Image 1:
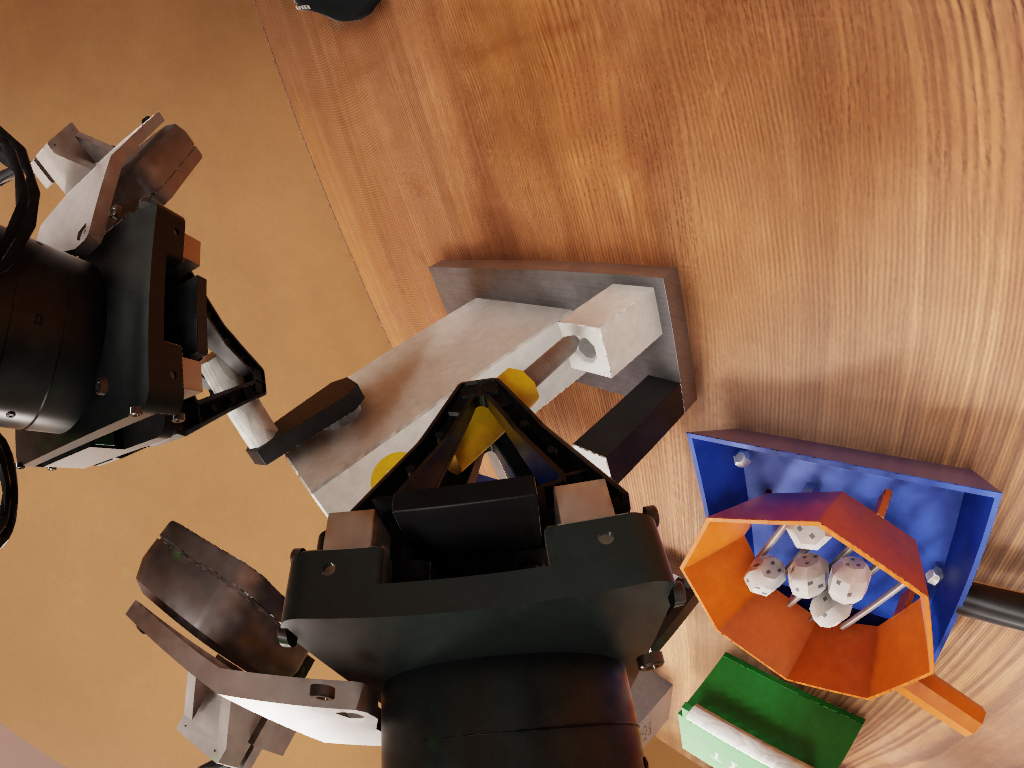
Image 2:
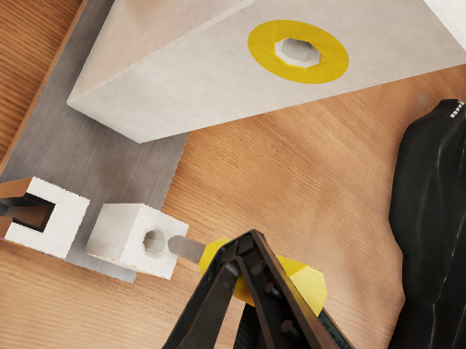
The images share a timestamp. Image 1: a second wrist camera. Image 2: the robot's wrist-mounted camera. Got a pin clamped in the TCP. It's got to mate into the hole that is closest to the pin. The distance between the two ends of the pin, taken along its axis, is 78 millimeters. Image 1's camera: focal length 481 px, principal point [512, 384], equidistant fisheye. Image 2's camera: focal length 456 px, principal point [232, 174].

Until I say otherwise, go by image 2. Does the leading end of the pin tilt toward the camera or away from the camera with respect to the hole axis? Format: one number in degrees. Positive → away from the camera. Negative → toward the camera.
1
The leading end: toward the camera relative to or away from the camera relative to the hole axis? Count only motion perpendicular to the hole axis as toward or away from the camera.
Away
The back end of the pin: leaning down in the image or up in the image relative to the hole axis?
Down
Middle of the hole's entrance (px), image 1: [584, 349]
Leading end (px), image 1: [575, 339]
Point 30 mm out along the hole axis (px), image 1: [535, 387]
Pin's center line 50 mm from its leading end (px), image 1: [497, 407]
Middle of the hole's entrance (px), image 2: [156, 242]
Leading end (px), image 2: [171, 242]
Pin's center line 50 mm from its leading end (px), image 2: [243, 271]
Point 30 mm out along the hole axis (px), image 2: [196, 247]
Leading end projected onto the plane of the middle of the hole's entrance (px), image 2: [169, 242]
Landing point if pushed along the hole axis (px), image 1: [577, 337]
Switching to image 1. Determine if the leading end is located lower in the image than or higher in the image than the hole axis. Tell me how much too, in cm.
Higher, 0.58 cm
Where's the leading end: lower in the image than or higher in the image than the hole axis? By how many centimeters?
Higher, 0.58 cm
